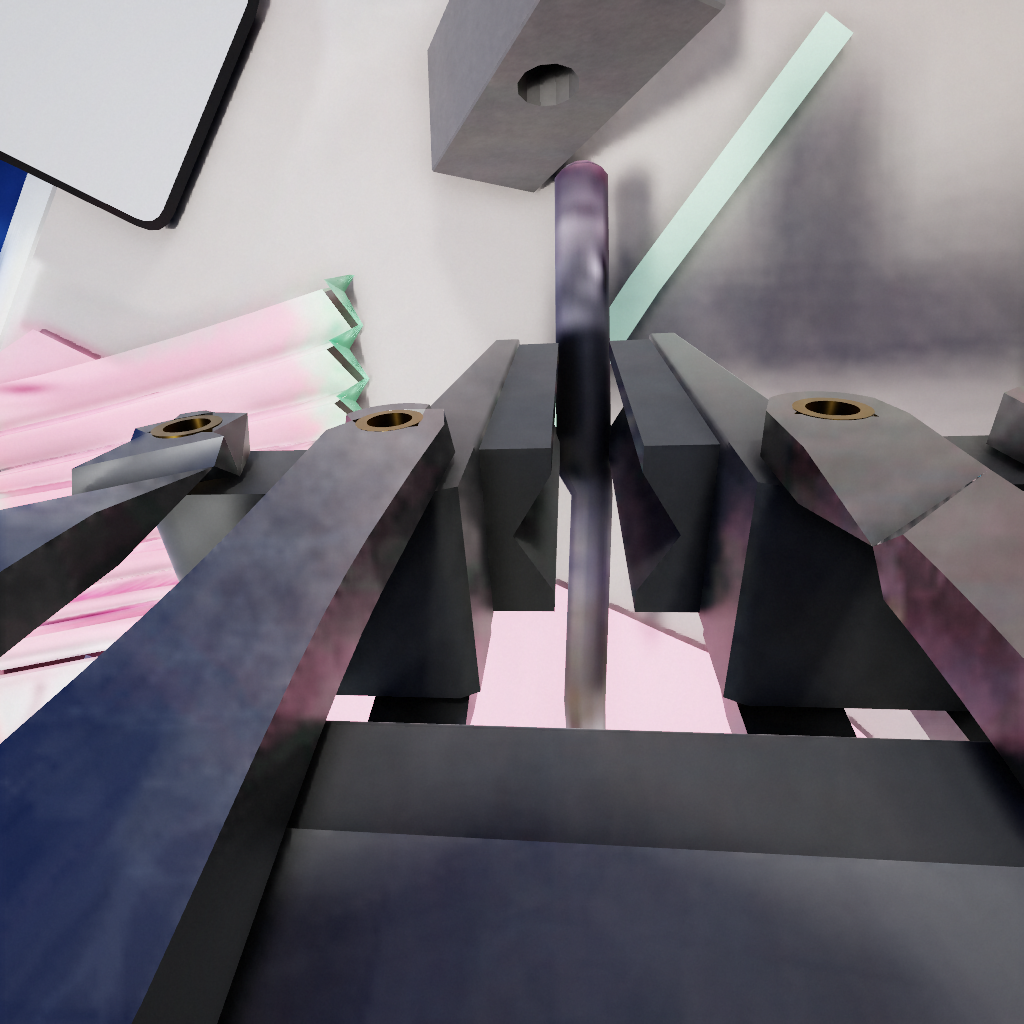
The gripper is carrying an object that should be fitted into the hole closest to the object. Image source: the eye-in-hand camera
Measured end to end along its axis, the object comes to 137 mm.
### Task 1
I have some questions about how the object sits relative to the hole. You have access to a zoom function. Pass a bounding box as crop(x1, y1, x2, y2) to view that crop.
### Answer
crop(360, 0, 790, 430)
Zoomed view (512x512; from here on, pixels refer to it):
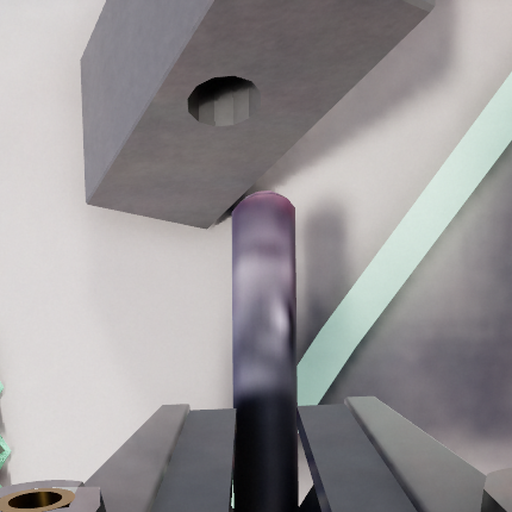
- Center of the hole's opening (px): x=224, y=102
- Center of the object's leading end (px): x=263, y=205
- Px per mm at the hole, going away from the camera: 3.9
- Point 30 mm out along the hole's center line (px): x=227, y=283
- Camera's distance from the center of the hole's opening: 14.4 cm
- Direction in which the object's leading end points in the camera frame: [0.00, -1.00, 0.04]
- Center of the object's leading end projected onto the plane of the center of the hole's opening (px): x=261, y=96

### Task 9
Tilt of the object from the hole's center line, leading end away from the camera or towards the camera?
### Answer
Away

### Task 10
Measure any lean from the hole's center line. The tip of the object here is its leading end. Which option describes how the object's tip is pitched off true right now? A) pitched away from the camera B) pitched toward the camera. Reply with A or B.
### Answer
A

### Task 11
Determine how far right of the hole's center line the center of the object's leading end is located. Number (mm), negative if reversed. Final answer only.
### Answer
6.4

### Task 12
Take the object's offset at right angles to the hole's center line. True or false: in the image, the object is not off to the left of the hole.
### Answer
True
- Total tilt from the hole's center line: 7°
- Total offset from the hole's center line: 6.5 mm
